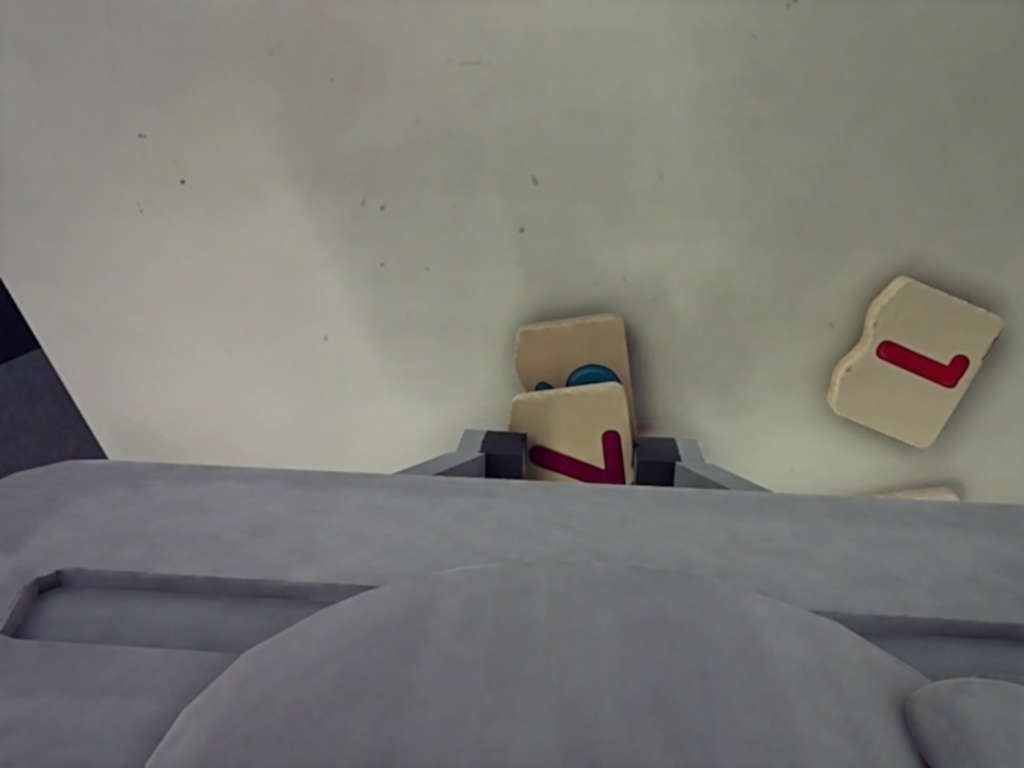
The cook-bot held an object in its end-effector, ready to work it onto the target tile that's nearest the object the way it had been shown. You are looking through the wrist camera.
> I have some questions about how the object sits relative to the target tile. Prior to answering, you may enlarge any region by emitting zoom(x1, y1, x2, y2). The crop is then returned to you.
zoom(390, 240, 770, 620)
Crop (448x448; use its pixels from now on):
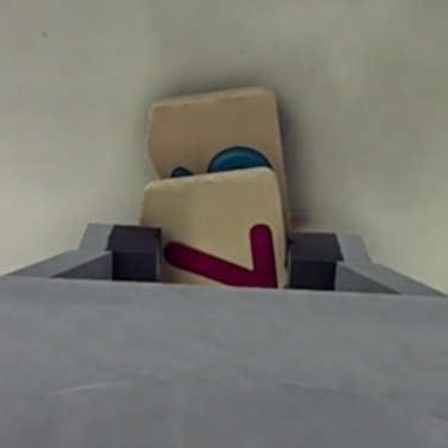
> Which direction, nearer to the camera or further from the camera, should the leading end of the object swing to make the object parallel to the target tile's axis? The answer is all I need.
Nearer
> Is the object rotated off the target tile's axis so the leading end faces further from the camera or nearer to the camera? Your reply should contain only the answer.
Further
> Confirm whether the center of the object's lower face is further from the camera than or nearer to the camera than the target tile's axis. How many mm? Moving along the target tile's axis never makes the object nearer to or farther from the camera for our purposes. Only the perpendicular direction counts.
Further, 12 mm
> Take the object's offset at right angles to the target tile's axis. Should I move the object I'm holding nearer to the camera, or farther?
I should move it nearer.
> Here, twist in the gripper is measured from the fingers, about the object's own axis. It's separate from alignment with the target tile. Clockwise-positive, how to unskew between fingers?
+9.8°
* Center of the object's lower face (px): [215, 260]
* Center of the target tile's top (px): [218, 180]
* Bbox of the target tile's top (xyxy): [138, 89, 294, 265]
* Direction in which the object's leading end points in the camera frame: [0.08, -0.20, 0.98]
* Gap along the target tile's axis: 15 mm
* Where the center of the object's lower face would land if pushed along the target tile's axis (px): [217, 232]
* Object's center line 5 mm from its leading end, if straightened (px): [215, 270]
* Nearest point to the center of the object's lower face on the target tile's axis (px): [216, 204]
